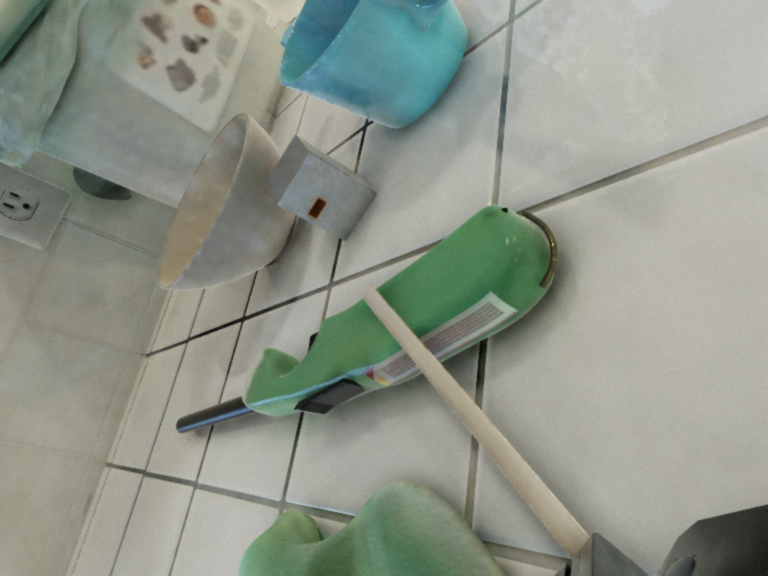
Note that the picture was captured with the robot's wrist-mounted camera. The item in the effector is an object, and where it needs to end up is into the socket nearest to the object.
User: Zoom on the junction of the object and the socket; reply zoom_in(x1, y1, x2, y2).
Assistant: zoom_in(260, 140, 480, 360)
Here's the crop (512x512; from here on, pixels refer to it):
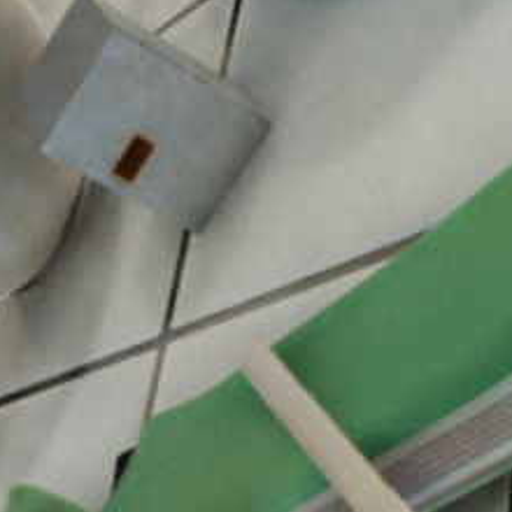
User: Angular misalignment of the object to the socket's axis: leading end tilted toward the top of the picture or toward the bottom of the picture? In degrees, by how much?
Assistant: up, 1°
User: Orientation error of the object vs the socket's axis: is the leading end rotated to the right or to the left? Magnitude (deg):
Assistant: left, 5°
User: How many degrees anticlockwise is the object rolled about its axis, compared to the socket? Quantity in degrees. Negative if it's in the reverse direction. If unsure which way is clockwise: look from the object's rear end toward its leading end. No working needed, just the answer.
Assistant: +1
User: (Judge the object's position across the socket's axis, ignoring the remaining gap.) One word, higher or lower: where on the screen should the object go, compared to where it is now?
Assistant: higher
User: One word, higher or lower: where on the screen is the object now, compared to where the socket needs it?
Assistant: lower
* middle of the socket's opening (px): [133, 159]
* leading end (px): [248, 351]
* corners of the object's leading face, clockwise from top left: [255, 334], [261, 337], [241, 367], [235, 365]
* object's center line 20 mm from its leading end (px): [301, 414]
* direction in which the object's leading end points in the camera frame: [-0.43, -0.48, 0.76]
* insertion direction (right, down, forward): [-0.35, -0.48, 0.80]
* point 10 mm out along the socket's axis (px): [144, 175]
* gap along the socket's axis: 87 mm
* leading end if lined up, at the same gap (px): [258, 344]
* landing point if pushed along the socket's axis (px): [126, 164]
